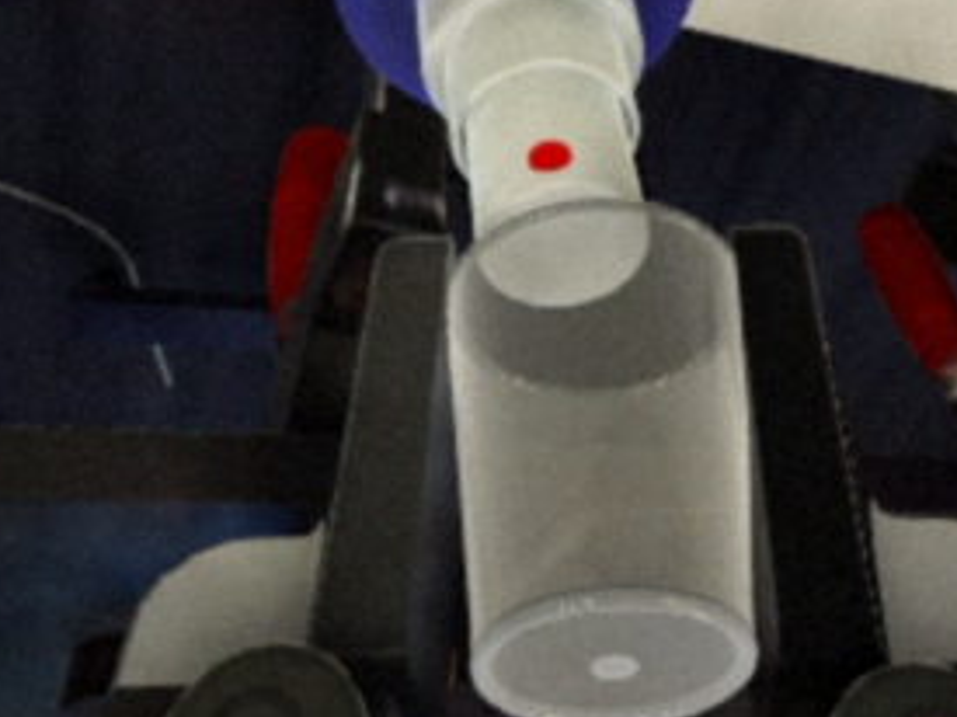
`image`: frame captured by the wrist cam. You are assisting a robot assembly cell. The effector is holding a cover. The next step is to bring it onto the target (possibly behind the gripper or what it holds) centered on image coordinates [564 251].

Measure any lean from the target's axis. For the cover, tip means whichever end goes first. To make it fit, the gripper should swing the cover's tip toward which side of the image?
Left

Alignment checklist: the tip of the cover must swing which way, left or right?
left

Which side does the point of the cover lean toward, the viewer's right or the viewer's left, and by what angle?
The viewer's right, 6°

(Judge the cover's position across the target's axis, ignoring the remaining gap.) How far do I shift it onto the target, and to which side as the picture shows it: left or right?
2.1 mm to the left

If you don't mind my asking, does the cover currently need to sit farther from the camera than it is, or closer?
farther

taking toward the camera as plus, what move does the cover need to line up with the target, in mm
-7.0 mm
